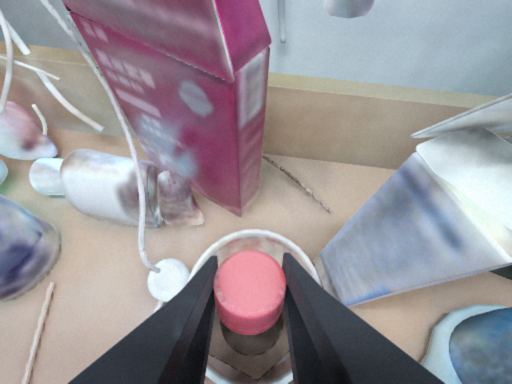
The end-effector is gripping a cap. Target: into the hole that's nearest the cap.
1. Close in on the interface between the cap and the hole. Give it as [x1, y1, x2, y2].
[180, 220, 340, 380]
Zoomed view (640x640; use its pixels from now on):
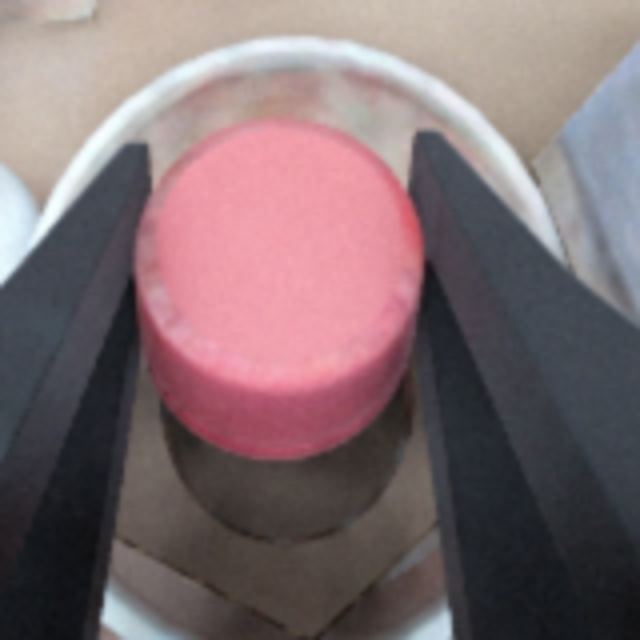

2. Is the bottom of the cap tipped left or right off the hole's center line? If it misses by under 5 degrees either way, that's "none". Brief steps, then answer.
Bottom at (277, 311)
10 mm back along its center line: (279, 270)
If it were straight, that would be at (278, 297)
The difference has a component of 0.4 px right
At about 8.99 px/mm, that's 0.4 / 8.99 = 0.0 mm
Its back end leans asin(0.0 / 10) = 0° that way
Answer: none

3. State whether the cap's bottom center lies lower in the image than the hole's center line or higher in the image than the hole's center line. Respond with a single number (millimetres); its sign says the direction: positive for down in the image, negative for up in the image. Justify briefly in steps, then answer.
Bottom at (277, 311), hole at (287, 389)
Gap along the axis ≈ 25.2 mm
Pushed straight in, it lands at (275, 337)
Its miss has a component of 51.9 px up in the image
Scale that way ≈ 7.96 px/mm
Offset = 51.9 / 7.96 = 6.5 mm
Answer: -6.5

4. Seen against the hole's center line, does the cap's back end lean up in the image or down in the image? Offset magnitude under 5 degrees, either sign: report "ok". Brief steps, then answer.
Bottom at (277, 311)
10 mm back along its center line: (279, 270)
If it were straight, that would be at (278, 297)
The difference has a component of 28.6 px up in the image
At about 9.64 px/mm, that's 28.6 / 9.64 = 3.0 mm
Its back end leans asin(3.0 / 10) = 17° that way, so its bottom points down in the image
Answer: Up

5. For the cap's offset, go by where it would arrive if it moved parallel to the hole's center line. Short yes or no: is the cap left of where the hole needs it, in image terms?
Yes

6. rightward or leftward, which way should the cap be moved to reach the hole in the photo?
rightward

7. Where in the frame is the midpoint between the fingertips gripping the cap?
(280, 175)

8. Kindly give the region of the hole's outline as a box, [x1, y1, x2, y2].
[159, 254, 413, 543]

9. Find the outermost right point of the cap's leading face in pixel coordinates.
(412, 312)

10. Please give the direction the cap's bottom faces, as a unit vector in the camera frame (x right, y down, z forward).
[-0.04, 0.76, 0.65]

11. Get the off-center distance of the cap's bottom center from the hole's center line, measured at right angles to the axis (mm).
6.8 mm
